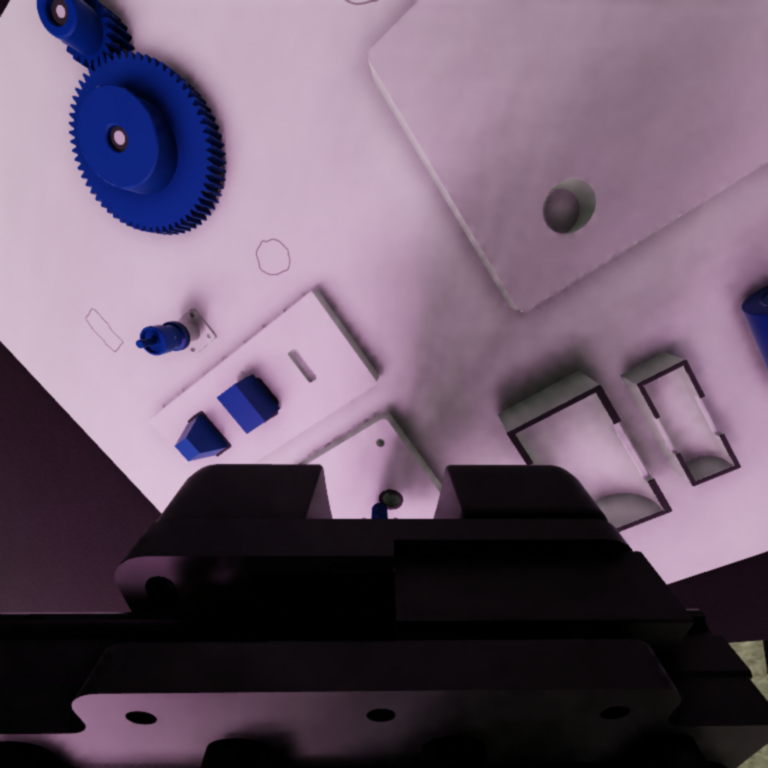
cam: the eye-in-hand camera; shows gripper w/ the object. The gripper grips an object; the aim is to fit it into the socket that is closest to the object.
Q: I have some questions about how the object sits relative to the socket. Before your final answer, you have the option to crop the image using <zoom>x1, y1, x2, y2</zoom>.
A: <zoom>340, 450, 440, 550</zoom>
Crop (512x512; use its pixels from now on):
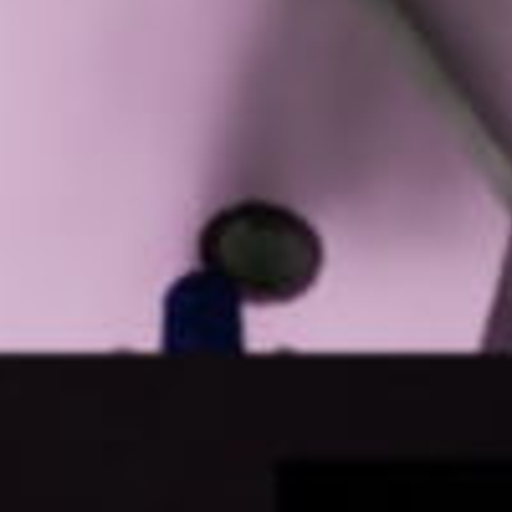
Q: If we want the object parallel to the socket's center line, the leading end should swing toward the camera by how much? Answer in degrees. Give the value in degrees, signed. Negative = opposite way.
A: 12
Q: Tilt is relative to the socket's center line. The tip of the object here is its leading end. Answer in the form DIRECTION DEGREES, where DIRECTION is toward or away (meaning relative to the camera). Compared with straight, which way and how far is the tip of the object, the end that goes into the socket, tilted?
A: away 12
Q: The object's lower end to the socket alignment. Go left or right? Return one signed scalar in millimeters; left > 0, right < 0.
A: -4.6
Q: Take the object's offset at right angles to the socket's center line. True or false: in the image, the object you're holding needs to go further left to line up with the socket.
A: False
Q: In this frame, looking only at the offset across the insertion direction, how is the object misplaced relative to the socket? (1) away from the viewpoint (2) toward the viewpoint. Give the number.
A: 1
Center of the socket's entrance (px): (260, 254)
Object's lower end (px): (202, 306)
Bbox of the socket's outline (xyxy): [217, 217, 304, 291]
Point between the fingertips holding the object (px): (195, 388)
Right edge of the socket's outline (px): (303, 264)
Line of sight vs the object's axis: 28 deg
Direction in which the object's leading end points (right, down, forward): [-0.02, -0.12, 0.99]
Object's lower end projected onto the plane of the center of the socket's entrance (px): (208, 280)
